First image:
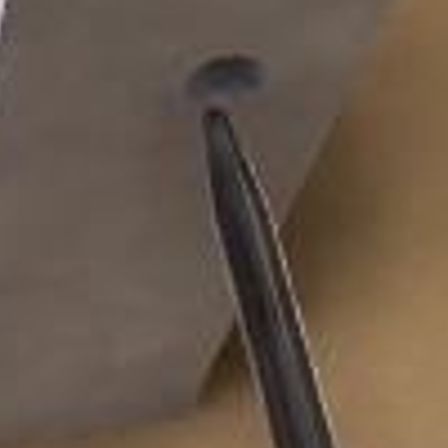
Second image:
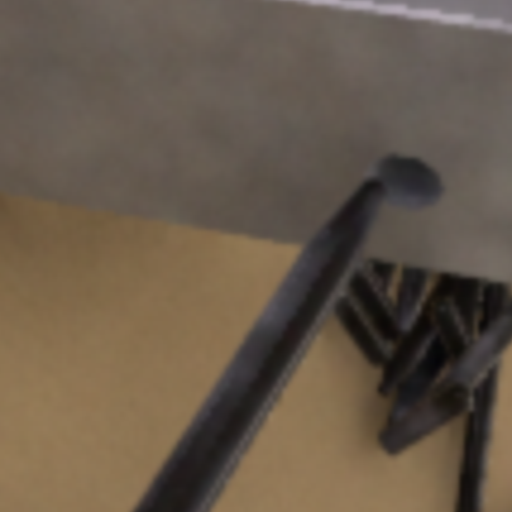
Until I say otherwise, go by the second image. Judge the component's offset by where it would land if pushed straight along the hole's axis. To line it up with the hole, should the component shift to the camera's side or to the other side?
the other side

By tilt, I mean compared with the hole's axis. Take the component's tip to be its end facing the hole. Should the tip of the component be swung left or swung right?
It should be swung left.

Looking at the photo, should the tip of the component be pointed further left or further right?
It should be pointed further left.

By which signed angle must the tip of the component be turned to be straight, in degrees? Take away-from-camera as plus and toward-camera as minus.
+9°

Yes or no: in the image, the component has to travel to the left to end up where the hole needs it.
No

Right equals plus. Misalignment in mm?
-2.2 mm

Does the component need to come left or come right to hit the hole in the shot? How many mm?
Right, 2.2 mm
